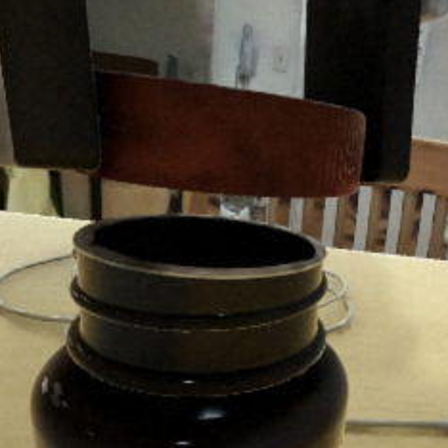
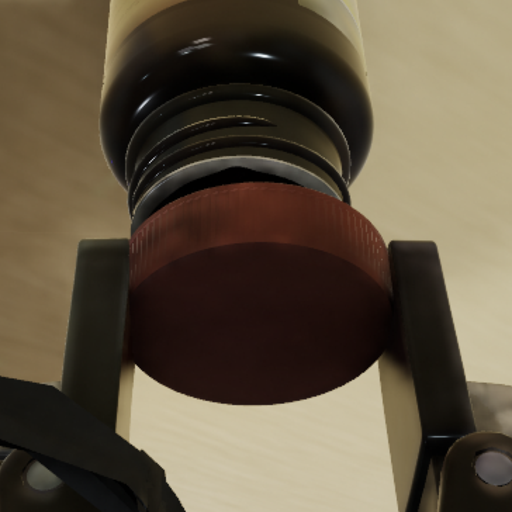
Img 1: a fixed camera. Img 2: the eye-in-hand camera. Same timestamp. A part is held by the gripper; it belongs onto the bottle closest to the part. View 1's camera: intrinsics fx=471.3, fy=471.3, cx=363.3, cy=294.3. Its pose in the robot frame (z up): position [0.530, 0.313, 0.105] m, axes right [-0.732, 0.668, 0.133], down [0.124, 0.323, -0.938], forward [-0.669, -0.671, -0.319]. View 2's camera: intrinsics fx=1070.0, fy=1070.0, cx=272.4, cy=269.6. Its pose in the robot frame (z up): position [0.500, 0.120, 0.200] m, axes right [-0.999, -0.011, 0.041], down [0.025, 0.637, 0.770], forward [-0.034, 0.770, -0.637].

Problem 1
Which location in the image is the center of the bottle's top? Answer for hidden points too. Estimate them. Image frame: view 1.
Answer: (209, 237)

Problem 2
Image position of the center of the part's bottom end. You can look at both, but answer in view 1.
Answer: (220, 173)

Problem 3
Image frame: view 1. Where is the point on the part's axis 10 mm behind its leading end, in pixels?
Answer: (222, 100)

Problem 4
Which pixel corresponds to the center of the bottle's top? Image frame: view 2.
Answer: (240, 237)

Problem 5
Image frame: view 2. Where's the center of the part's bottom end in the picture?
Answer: (255, 275)

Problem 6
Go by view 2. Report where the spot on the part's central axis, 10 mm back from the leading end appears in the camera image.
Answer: (257, 328)

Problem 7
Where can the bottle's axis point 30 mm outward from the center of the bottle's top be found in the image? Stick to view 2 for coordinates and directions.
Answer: (244, 396)

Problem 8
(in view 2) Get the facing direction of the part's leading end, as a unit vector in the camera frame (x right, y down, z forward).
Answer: [-0.03, -0.77, 0.64]

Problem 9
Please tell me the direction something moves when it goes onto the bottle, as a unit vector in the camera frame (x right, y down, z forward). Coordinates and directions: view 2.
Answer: [-0.04, -0.77, 0.64]

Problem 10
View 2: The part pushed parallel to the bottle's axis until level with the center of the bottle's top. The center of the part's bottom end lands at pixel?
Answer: (253, 230)

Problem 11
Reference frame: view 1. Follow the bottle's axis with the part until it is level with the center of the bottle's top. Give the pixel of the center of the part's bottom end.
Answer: (218, 234)

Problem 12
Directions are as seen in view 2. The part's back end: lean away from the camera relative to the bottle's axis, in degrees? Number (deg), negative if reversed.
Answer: 0

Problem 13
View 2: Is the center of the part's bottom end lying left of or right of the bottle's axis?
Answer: right

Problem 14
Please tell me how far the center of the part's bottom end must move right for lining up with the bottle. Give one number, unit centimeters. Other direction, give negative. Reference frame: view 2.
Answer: -0.2

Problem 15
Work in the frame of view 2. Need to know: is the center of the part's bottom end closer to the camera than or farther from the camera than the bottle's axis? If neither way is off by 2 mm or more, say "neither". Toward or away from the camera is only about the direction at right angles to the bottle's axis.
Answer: neither
